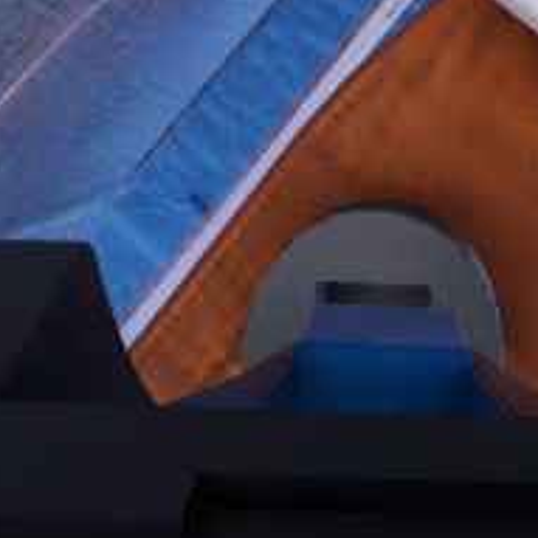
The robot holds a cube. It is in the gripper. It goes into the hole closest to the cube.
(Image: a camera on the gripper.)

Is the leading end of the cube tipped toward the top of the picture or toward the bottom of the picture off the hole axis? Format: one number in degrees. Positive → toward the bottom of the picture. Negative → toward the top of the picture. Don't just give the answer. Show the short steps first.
Leading end at (381, 389)
10 mm back along its center line: (381, 407)
If it were straight, that would be at (377, 408)
The difference has a component of 1.1 px toward the top of the picture
At about 6.26 px/mm, that's 1.1 / 6.26 = 0.2 mm
Its rear end leans asin(0.2 / 10) = 1° that way, so its leading end points toward the bottom of the picture
Final answer: 1
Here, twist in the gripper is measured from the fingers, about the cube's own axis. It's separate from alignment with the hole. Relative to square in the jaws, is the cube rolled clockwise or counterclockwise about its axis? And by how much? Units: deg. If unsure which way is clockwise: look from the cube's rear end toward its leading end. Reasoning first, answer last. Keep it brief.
Across its leading end, its midline runs from (308, 385) to (455, 393)
Square in the fingers, that would run from (308, 387) to (455, 391)
So it's rolled about 1° clockwise
Final answer: clockwise, 1°
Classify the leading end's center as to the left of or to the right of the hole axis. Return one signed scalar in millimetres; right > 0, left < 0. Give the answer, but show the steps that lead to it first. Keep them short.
Leading end at (381, 389), hole at (371, 350)
Gap along the axis ≈ 42.4 mm
Pushed straight in, it lands at (396, 330)
Its miss has a component of 25.5 px right
Scale that way ≈ 4.01 px/mm
Offset = 25.5 / 4.01 = 6.4 mm
Final answer: 6.4
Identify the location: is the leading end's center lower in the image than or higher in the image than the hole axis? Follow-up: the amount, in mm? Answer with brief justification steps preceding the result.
Leading end at (381, 389), hole at (371, 350)
Gap along the axis ≈ 42.4 mm
Pushed straight in, it lands at (396, 330)
Its miss has a component of 20.0 px toward the top of the picture
Scale that way ≈ 4.51 px/mm
Offset = 20.0 / 4.51 = 4.4 mm
Final answer: higher, 4.4 mm
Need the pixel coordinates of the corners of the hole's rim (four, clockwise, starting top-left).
(314, 281), (430, 285), (430, 423), (309, 417)
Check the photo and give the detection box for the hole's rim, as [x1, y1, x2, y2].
[309, 281, 430, 423]
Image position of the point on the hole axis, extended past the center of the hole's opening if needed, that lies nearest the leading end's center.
(349, 414)
